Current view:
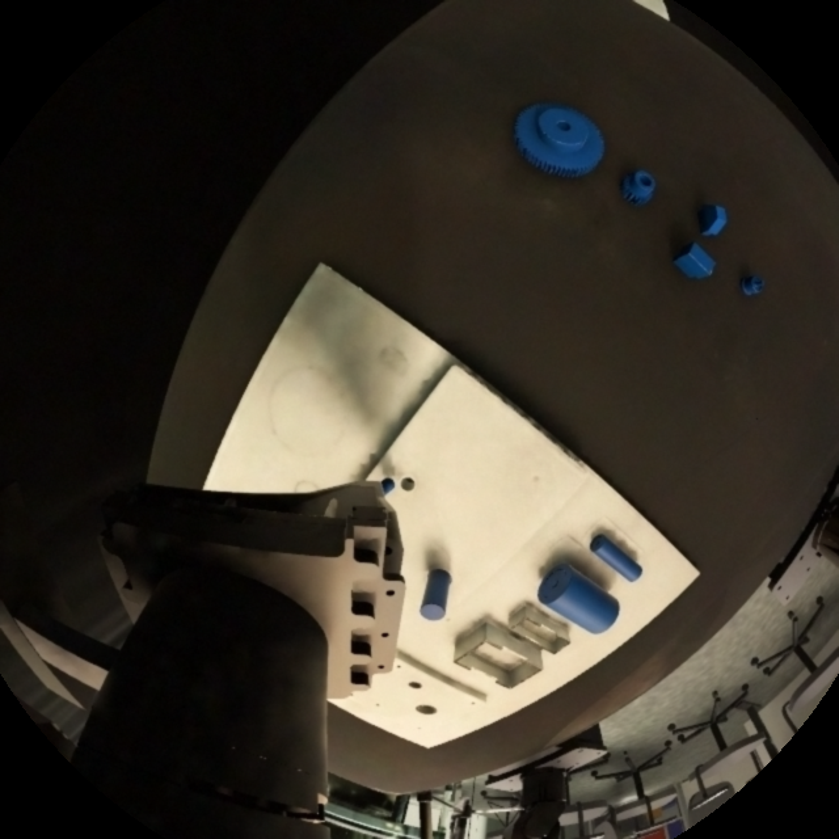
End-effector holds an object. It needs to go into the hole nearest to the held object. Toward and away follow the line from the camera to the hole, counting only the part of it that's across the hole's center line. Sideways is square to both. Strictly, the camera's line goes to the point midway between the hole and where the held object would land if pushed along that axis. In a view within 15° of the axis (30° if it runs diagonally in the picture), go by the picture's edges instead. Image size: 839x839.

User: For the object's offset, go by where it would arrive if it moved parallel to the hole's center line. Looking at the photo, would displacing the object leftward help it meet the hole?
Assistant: No
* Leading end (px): (388, 483)
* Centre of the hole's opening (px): (407, 484)
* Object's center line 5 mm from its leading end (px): (385, 486)
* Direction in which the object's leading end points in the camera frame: [0.32, -0.17, 0.93]
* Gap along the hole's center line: 7 mm
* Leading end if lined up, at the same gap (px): (405, 488)
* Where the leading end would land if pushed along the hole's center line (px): (391, 479)
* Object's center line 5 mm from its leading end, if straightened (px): (386, 486)
